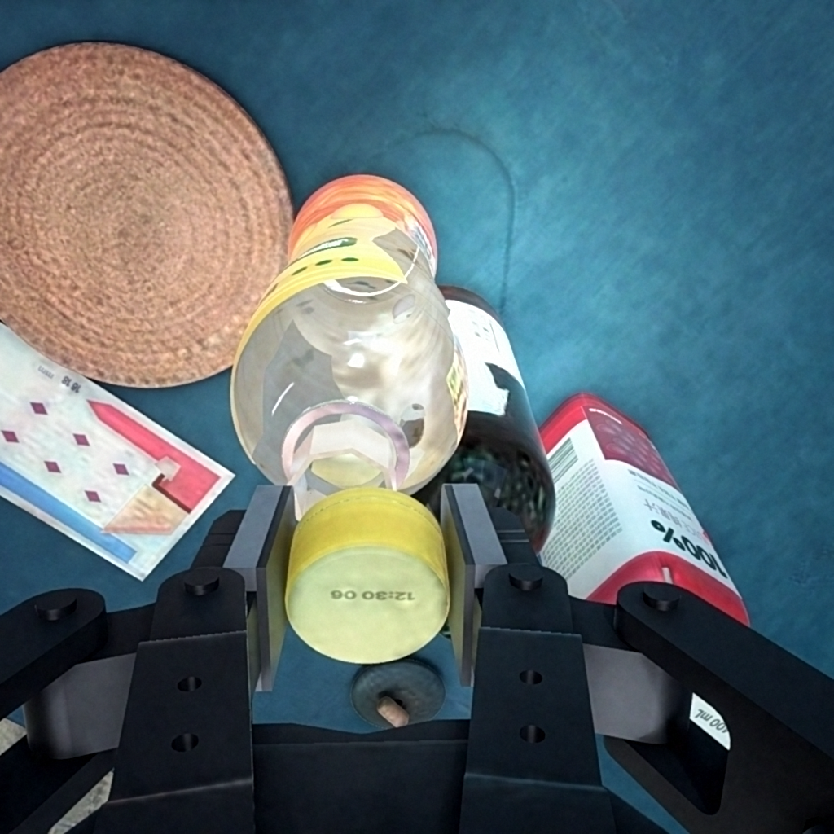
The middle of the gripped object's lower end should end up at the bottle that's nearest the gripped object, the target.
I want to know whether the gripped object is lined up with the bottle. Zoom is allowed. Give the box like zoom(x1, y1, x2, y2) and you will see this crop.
zoom(240, 350, 570, 680)
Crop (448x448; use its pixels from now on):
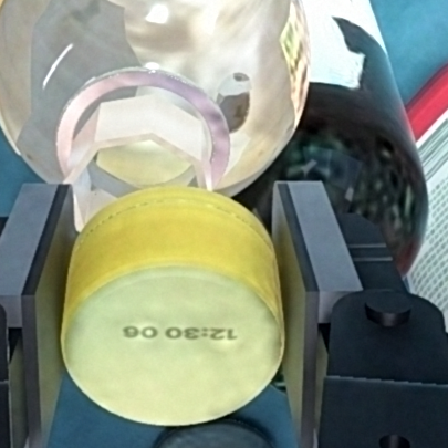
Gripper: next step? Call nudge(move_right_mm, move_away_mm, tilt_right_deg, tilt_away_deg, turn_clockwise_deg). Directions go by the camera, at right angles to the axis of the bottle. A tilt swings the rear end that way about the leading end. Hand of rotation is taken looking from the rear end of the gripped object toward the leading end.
nudge(-6.3, 3.1, -1, -2, 0)
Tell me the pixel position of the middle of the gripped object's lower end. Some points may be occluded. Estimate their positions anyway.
[173, 267]
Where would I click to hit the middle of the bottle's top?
[138, 196]
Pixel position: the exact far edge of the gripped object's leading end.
[168, 342]
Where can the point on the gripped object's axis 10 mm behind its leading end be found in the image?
[173, 314]
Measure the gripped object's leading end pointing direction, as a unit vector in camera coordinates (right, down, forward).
[-0.05, -0.51, 0.86]
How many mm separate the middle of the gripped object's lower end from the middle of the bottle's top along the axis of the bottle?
22.5 mm
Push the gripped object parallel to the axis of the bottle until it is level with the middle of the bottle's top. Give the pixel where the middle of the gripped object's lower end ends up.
[176, 183]
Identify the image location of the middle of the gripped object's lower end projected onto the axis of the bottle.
[130, 281]
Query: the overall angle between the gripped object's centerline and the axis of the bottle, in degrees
3
